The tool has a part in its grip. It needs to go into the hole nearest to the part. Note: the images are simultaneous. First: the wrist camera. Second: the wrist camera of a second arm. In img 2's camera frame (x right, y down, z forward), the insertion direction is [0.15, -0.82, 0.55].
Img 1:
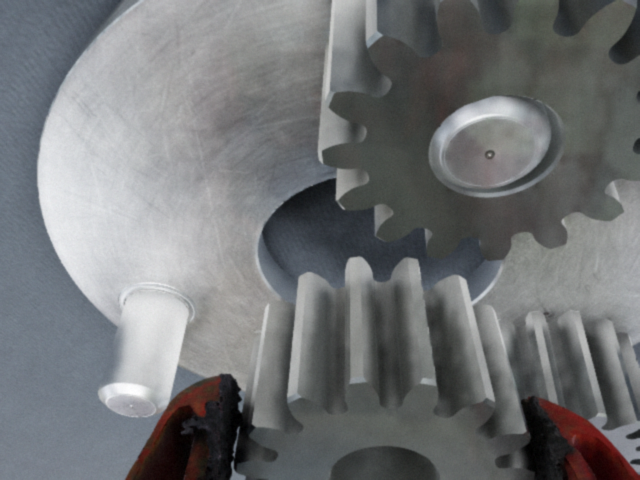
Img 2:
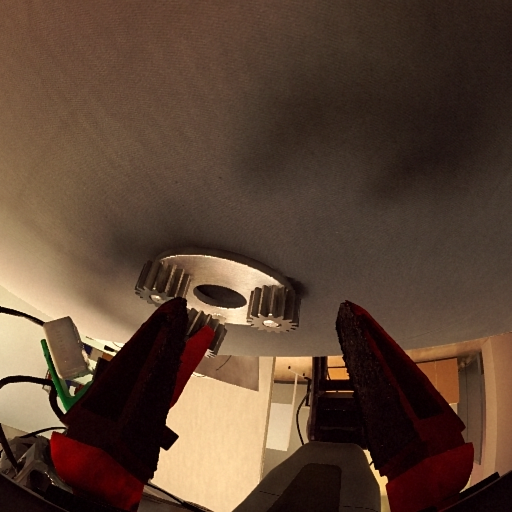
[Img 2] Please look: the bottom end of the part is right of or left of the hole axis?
left
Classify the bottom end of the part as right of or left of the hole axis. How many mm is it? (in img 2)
left, 7.4 mm
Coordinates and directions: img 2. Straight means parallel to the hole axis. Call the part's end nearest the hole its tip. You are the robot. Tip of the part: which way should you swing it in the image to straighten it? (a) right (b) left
b
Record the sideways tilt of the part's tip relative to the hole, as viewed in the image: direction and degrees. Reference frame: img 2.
Right, 13°
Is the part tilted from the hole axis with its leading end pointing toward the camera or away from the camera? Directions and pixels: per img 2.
away
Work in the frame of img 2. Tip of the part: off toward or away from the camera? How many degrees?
Away, 4°
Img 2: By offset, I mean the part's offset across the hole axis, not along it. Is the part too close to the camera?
Yes.
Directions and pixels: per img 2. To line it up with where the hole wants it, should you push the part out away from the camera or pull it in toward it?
Push out
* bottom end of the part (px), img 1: (376, 351)
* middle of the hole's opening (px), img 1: (378, 262)
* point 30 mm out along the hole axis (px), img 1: (380, 394)
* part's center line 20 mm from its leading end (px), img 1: (381, 449)
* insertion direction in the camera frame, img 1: [0.05, -0.75, 0.66]
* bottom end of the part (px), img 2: (205, 321)
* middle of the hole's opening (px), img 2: (219, 297)
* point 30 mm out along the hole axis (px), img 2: (212, 328)
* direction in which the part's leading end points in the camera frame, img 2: [0.34, -0.71, 0.62]
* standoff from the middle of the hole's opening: 25.8 mm
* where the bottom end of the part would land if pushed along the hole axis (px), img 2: (211, 295)
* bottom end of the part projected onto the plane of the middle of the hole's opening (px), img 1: (375, 239)
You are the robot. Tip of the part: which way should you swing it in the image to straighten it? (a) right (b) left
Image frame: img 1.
a
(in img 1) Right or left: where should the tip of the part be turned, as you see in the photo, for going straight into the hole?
right
